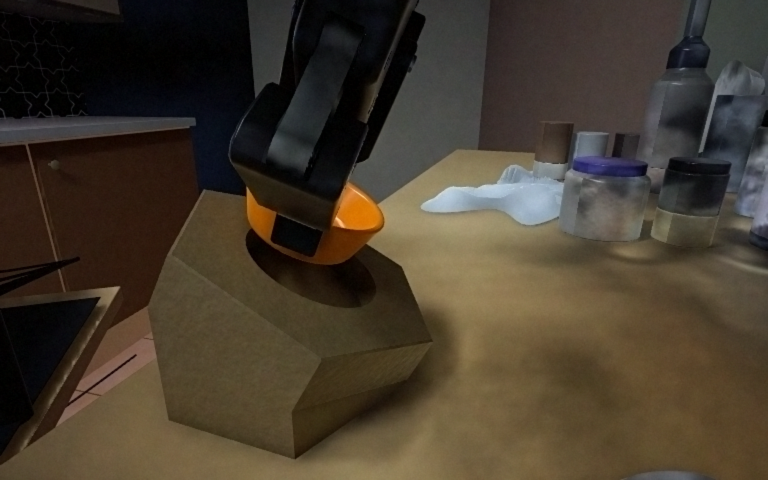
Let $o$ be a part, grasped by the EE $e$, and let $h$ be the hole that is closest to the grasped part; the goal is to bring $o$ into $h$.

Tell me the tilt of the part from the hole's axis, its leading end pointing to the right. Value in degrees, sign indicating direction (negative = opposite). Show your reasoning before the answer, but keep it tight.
Leading end at (301, 233)
10 mm back along its center line: (307, 218)
If it were straight, that would be at (308, 218)
The difference has a component of 0.7 px to the left
At about 1.85 px/mm, that's 0.7 / 1.85 = 0.4 mm
Its back end leans asin(0.4 / 10) = 2° that way, so its leading end points to the right
Final answer: 2

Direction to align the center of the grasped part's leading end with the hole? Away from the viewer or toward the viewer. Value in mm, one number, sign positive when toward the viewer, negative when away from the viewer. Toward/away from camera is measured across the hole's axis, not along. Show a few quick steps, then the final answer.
Leading end at (301, 233), hole at (314, 261)
Gap along the axis ≈ 3.2 mm
Pushed straight in, it lands at (298, 238)
Its miss has a component of 14.1 px away from the viewer
Scale that way ≈ 0.79 px/mm
Offset = 14.1 / 0.79 = 17.8 mm
Final answer: 17.8

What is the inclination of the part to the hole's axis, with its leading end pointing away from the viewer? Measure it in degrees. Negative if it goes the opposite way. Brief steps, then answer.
Leading end at (301, 233)
10 mm back along its center line: (307, 218)
If it were straight, that would be at (308, 218)
The difference has a component of 0.4 px toward the viewer
At about 0.67 px/mm, that's 0.4 / 0.67 = 0.6 mm
Its back end leans asin(0.6 / 10) = 3° that way, so its leading end points away from the viewer
Final answer: 3
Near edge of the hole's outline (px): (299, 295)
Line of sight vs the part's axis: 63°
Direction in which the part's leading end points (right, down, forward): [-0.44, 0.81, 0.38]
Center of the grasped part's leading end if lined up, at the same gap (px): (317, 256)
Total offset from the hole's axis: 22.1 mm
